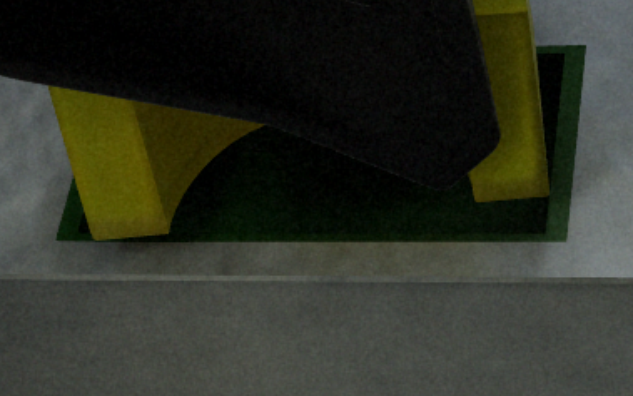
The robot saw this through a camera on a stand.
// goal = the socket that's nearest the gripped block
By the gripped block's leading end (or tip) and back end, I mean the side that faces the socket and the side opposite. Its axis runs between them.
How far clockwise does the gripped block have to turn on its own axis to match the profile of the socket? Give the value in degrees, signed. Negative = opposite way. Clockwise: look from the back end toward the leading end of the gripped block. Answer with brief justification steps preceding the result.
Across its leading end, its midline runs from (101, 163) to (541, 117)
Matched to the socket, that would run from (105, 139) to (541, 140)
So it's rolled about 9° counterclockwise
So: 9
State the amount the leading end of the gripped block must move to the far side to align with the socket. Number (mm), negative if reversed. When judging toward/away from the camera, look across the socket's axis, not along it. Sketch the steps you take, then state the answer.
Leading end at (318, 140), socket at (323, 142)
Gap along the axis ≈ 2.6 mm
Pushed straight in, it lands at (321, 153)
Its miss has a component of 10.0 px to the near side
Scale that way ≈ 5.12 px/mm
Offset = 10.0 / 5.12 = 2.0 mm
So: 2.0
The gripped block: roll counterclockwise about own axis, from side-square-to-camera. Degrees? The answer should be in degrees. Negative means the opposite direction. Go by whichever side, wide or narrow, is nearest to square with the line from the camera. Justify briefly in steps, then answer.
Across its leading end, its midline runs from (101, 163) to (541, 117)
Square to the camera, that would run from (101, 183) to (537, 96)
So it's rolled about 8° clockwise
So: -8
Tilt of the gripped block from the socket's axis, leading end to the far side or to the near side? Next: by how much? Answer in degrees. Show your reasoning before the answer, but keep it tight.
If it were straight, the gripped block would be seen about 45° from end-on
It's seen about 46° from end-on
Its back end leans 46 - 45 = 1° to the far side, so its leading end points to the near side
So: near side, 1°
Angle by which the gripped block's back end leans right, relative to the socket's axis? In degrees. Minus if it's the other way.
1
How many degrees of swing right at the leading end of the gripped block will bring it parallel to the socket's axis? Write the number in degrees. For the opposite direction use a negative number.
1
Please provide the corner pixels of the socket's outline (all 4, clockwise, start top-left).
(124, 59), (564, 52), (545, 234), (77, 233)
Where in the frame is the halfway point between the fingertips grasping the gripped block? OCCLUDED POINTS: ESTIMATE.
(476, 69)
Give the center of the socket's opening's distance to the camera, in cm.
32.4 cm
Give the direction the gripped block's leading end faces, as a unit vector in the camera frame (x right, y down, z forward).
[0.16, 0.65, 0.74]
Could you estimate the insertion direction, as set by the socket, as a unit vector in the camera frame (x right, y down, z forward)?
[0.17, 0.63, 0.76]
